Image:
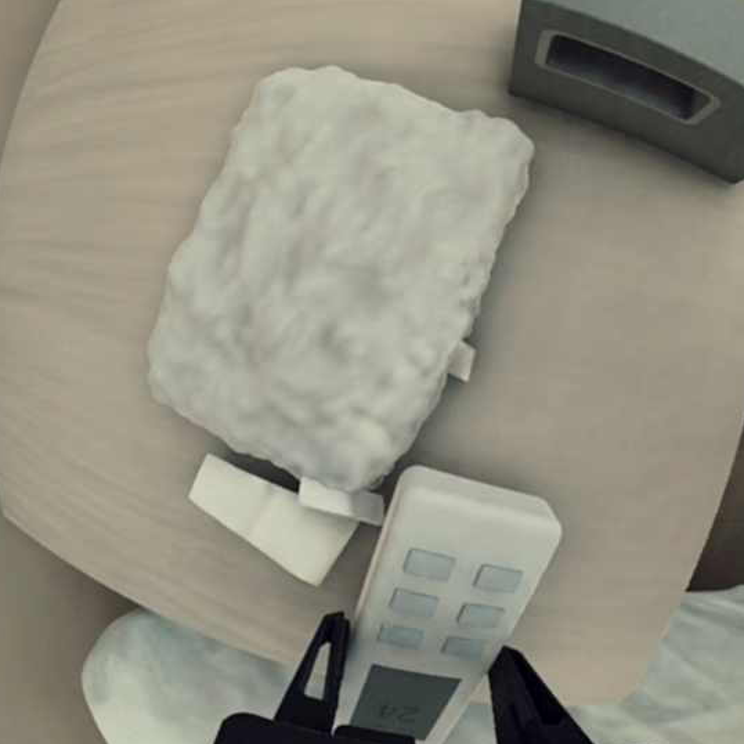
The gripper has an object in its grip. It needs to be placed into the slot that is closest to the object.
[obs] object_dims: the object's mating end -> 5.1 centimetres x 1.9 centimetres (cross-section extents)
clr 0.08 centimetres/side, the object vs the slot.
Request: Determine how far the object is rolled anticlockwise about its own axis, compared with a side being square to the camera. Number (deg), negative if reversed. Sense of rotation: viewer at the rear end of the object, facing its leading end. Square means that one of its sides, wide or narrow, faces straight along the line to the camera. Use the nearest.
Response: -19

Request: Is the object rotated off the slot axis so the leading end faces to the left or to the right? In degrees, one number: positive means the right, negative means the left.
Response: +2

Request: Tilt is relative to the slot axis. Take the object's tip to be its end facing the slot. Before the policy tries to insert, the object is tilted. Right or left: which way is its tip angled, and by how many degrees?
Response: Right, 2 degrees

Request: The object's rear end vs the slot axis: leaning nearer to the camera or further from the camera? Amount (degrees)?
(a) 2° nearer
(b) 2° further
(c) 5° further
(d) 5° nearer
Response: a

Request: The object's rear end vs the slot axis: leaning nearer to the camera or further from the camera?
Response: nearer

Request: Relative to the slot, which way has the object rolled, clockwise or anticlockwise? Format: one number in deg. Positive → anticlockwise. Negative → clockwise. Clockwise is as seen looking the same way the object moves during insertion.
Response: -8

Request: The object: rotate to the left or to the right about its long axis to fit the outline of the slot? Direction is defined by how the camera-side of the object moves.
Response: left
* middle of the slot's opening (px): (627, 78)
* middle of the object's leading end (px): (486, 493)
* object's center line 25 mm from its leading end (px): (459, 558)
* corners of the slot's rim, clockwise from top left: (552, 32), (714, 98), (686, 121), (543, 65)
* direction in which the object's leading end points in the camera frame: [0.34, -0.94, -0.09]
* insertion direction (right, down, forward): [0.30, -0.95, -0.11]
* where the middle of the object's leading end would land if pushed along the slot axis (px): (616, 72)
